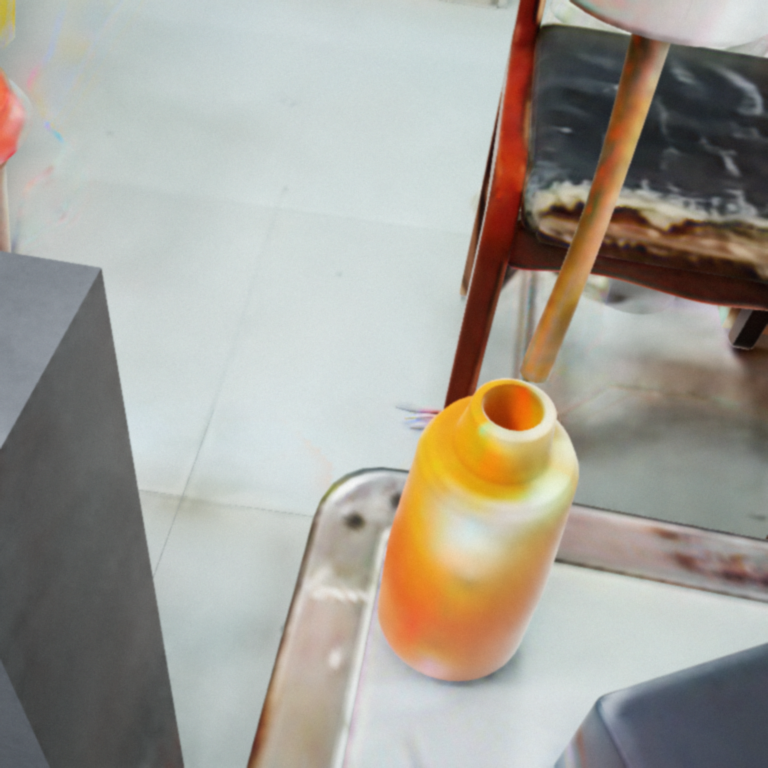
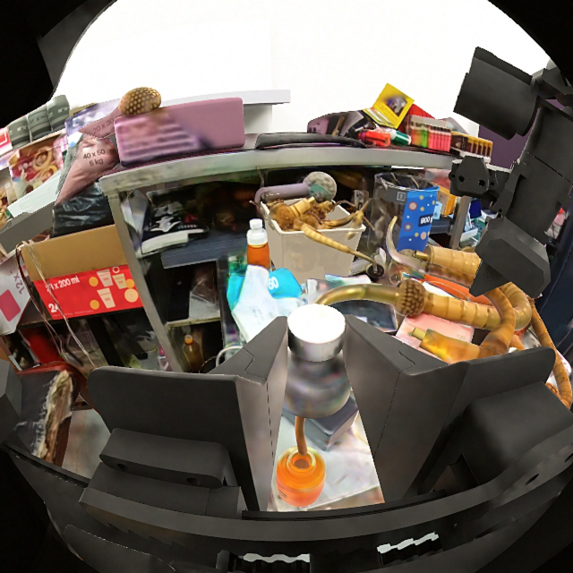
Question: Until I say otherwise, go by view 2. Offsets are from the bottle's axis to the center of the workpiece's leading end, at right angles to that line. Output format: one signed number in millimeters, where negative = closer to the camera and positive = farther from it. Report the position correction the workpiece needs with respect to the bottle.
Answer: -2.2
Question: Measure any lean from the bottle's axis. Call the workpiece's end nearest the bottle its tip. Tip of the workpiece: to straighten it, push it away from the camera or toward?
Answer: Away
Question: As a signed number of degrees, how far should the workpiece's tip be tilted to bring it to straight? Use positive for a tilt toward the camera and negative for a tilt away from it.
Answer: -2°
